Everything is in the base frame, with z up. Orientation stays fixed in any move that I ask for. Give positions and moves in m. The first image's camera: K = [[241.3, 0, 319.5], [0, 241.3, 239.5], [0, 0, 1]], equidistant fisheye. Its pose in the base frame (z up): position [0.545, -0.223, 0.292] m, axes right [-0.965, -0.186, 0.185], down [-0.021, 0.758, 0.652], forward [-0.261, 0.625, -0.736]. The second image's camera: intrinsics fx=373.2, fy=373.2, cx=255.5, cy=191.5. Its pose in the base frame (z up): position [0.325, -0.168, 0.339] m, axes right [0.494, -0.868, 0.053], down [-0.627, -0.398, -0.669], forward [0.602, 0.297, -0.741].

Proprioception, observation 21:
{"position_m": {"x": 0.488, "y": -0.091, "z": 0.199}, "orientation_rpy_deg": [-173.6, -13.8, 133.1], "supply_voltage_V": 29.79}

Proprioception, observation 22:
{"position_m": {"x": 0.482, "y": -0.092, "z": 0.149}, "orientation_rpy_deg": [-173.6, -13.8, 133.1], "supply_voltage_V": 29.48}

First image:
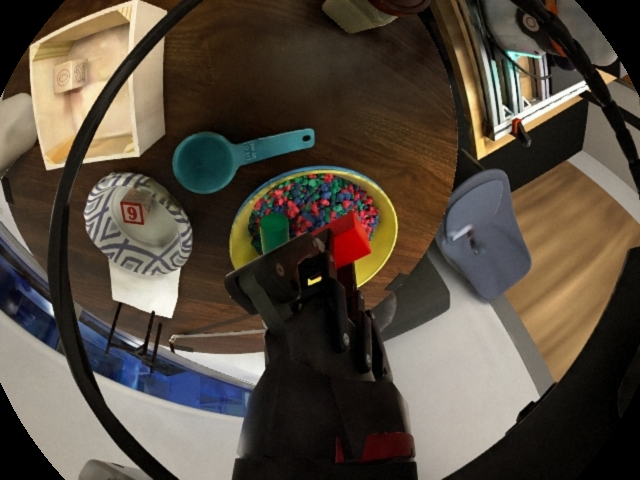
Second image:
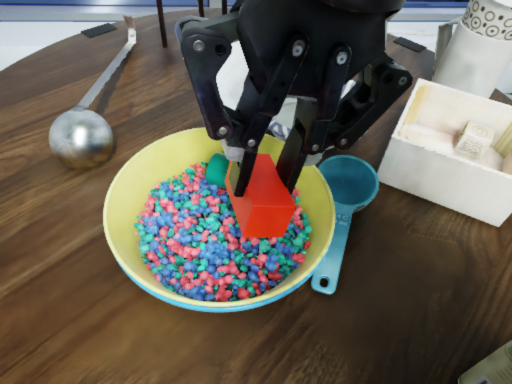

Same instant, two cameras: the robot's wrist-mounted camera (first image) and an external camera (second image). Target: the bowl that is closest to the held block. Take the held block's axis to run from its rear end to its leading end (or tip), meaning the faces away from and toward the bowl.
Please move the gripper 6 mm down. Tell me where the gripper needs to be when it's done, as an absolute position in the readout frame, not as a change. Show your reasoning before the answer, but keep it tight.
Now at {"x": 0.482, "y": -0.092, "z": 0.149}
Move by {"x": 0.000, "y": 0.000, "z": -0.006}
x: 0.482 + 0.000 = 0.482
y: -0.092 + 0.000 = -0.092
z: 0.149 - 0.006 = 0.143
=> {"x": 0.482, "y": -0.092, "z": 0.143}
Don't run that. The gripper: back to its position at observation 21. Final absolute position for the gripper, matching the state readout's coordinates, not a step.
{"x": 0.488, "y": -0.091, "z": 0.199}
